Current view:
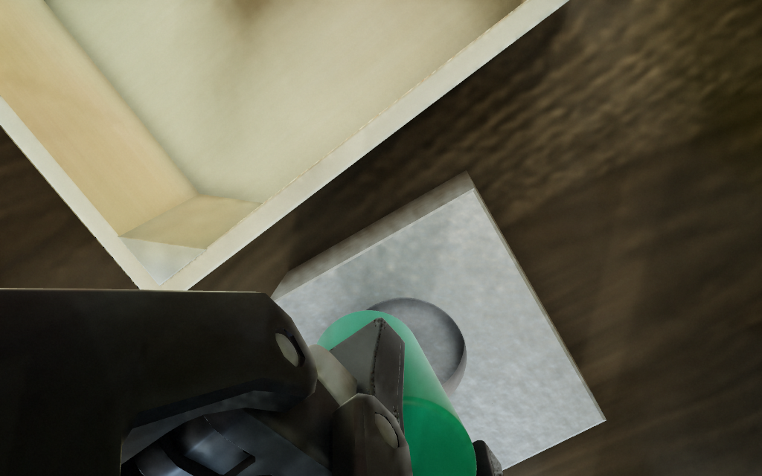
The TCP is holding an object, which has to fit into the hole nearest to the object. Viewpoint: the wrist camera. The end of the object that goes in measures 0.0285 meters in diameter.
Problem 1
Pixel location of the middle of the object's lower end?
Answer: (366, 363)
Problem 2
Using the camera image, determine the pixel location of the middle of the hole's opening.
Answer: (404, 357)
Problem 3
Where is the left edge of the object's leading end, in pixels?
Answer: (311, 358)
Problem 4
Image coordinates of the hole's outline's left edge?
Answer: (342, 349)
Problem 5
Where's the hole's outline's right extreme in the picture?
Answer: (466, 365)
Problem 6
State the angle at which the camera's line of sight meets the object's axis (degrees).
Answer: 19
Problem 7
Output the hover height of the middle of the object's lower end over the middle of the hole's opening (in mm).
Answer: 9
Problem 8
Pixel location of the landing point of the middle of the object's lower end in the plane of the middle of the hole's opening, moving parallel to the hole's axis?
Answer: (369, 349)
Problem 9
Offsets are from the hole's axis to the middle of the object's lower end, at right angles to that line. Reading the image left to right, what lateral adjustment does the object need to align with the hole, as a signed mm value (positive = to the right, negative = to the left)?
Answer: +10 mm
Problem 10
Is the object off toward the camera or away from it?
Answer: toward
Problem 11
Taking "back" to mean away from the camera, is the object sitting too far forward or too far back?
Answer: too far forward
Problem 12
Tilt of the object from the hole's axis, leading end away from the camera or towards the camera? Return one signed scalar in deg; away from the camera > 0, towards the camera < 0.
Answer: +6
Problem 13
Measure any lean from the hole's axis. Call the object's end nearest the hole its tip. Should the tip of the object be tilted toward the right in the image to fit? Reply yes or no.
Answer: yes
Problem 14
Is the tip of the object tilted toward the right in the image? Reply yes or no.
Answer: no
